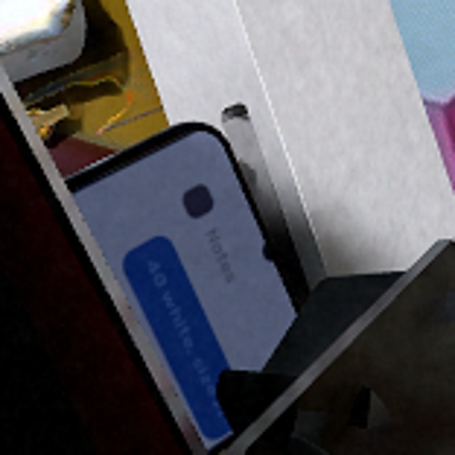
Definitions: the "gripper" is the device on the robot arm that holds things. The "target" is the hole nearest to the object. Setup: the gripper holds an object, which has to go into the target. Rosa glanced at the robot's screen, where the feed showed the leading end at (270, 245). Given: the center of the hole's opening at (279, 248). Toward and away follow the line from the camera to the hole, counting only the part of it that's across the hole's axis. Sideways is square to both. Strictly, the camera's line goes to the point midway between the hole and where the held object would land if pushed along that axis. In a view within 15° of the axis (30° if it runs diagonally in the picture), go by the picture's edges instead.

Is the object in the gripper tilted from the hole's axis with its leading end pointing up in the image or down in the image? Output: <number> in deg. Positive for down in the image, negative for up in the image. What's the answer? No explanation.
-3

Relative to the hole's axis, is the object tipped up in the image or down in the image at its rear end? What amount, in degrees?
3° down
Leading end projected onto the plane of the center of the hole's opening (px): (289, 236)
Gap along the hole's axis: 6.3 mm
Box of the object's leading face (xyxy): [212, 126, 327, 361]
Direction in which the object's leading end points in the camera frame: [0.84, -0.43, 0.34]

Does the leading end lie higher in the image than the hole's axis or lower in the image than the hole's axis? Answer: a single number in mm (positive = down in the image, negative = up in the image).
-1.7

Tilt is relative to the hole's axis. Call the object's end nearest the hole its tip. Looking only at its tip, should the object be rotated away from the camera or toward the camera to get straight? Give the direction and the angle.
Away from the camera, 15°

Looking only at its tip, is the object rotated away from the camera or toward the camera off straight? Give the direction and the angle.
Toward the camera, 15°

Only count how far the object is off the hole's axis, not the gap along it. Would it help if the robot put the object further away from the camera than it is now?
Yes

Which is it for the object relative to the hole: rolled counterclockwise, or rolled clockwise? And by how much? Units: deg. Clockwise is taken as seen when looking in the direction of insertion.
6° clockwise
